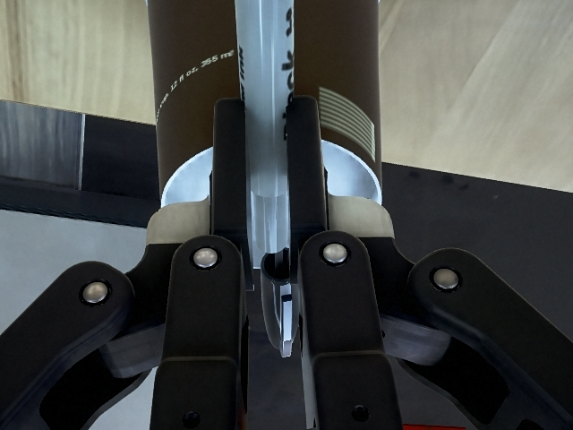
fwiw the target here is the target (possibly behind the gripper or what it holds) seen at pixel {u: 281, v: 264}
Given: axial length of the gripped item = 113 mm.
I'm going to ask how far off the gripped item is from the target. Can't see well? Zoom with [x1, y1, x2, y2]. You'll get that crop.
[180, 160, 350, 330]
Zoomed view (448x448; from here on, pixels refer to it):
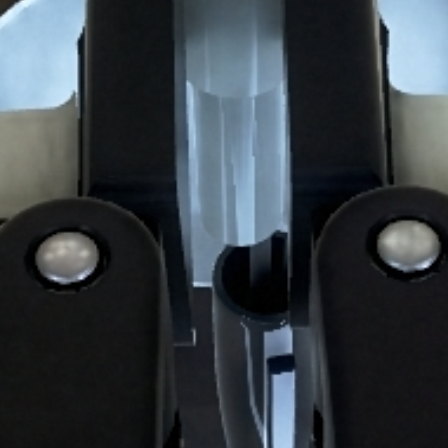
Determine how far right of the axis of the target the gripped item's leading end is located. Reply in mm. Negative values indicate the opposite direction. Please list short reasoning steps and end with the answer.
Leading end at (241, 210), target at (268, 274)
Gap along the axis ≈ 10.1 mm
Pushed straight in, it lands at (242, 263)
Its miss has a component of 25.9 px left
Scale that way ≈ 9.03 px/mm
Offset = 25.9 / 9.03 = 2.9 mm
So: -2.9
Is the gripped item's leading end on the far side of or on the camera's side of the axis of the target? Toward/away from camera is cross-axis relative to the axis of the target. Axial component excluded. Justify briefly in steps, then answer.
Leading end at (241, 210), target at (268, 274)
Gap along the axis ≈ 10.1 mm
Pushed straight in, it lands at (242, 263)
Its miss has a component of 11.0 px away from the camera
Scale that way ≈ 7.62 px/mm
Offset = 11.0 / 7.62 = 1.4 mm
So: far side
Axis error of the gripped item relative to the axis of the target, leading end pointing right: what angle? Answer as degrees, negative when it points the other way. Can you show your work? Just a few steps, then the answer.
Leading end at (241, 210)
30 mm back along its center line: (235, 25)
If it were straight, that would be at (237, 24)
The difference has a component of 1.7 px left
At about 10.77 px/mm, that's 1.7 / 10.77 = 0.2 mm
Its tail end leans asin(0.2 / 30) = 0° that way
So: 0
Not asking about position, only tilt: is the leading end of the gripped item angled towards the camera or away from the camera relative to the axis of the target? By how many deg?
0 degrees
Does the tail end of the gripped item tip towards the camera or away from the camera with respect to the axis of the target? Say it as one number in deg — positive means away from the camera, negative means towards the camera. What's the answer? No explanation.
0
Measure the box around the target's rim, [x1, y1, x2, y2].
[221, 235, 314, 314]
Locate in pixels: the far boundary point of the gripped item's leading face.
(240, 176)
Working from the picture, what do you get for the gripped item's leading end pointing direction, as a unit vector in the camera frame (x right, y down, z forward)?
[0.00, 0.60, 0.80]
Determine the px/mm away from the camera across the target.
7.7
